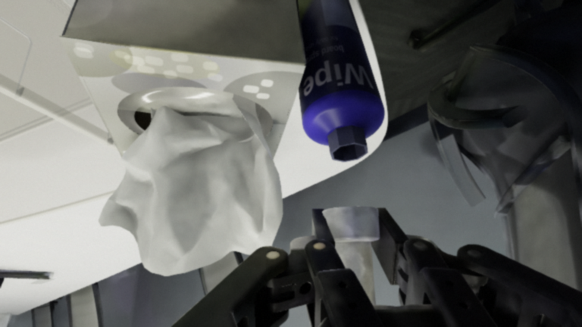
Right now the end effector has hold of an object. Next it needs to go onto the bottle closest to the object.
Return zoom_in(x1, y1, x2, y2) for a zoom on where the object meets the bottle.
zoom_in(220, 117, 430, 327)
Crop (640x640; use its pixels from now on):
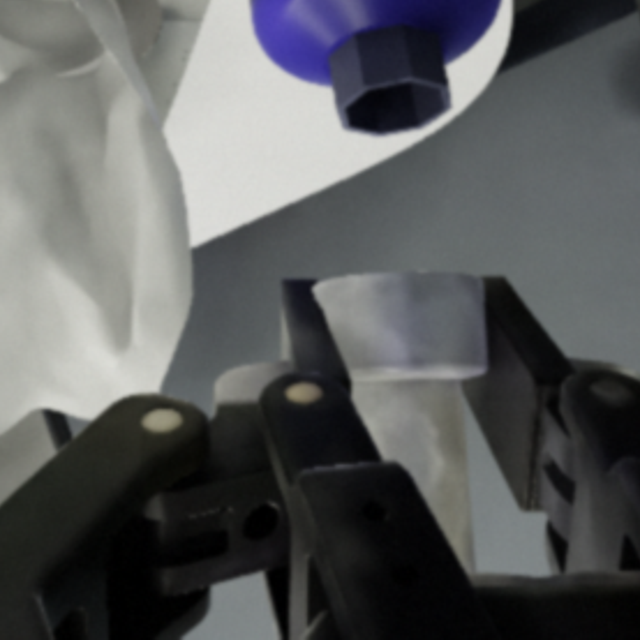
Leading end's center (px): (396, 283)
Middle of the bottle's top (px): (394, 108)
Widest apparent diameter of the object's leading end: 171 px
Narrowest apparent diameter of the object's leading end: 23 px
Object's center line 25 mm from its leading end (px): (407, 438)
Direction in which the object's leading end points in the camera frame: [-0.02, -0.96, 0.28]
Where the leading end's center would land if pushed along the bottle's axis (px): (364, 96)
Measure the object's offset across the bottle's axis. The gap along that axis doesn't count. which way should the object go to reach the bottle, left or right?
right
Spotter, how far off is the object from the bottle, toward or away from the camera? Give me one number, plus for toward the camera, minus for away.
+7 mm
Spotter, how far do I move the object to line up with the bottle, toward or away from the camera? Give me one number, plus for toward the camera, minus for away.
-7 mm
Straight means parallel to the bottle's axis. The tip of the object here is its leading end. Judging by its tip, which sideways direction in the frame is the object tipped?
Right
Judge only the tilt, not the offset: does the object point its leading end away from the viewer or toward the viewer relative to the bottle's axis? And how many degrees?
Toward, 10°
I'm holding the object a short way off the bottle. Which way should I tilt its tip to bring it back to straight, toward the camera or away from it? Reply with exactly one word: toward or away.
away
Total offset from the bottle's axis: 9 mm
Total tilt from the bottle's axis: 12°
